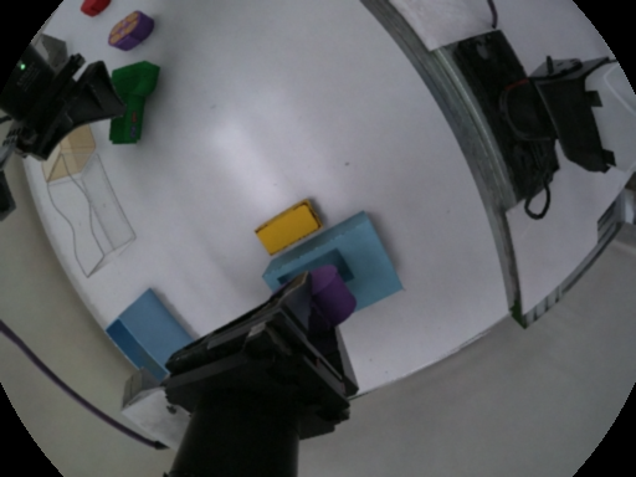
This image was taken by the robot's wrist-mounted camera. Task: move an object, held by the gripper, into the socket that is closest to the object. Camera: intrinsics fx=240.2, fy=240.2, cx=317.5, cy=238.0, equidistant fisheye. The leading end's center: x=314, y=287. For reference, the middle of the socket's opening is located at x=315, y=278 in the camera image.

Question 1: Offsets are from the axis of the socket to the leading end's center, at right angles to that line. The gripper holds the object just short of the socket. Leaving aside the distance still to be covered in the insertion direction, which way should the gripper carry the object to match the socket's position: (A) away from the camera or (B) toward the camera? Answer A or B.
A
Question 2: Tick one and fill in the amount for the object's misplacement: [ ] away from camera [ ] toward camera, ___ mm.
Toward camera, 6.3 mm
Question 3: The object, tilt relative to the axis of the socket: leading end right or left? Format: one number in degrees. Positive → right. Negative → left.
4.9
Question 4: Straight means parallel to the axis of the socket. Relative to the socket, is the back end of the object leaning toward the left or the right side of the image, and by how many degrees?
Toward the left side, 4.9 degrees
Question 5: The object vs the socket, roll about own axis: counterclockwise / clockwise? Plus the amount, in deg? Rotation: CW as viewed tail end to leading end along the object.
counterclockwise, 0.2°
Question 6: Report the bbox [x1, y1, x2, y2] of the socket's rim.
[276, 247, 355, 305]
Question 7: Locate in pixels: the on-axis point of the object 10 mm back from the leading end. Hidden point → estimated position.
x=312, y=294
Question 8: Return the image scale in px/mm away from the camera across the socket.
0.9
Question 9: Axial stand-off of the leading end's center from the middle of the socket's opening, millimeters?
Unclear from this far: roughly 12 to 36 mm. A closer look would settle it.
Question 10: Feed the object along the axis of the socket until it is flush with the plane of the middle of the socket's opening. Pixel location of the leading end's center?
x=316, y=272
